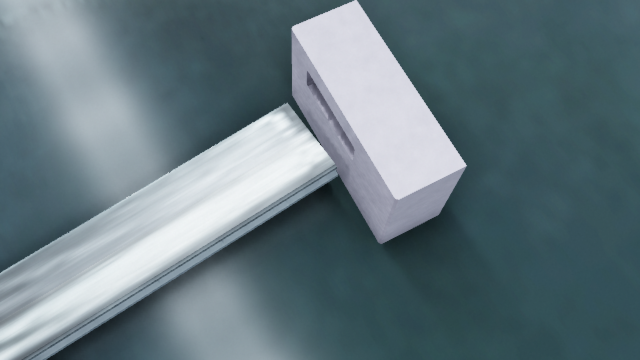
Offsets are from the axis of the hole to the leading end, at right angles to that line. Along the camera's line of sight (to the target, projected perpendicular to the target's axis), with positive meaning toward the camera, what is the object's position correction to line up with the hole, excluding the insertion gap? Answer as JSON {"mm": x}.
{"mm": 7.0}

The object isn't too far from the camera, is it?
Yes, it is.

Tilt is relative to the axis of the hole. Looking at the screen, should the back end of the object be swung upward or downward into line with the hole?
upward

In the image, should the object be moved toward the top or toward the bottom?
Top

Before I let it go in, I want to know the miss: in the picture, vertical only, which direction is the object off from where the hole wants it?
Down
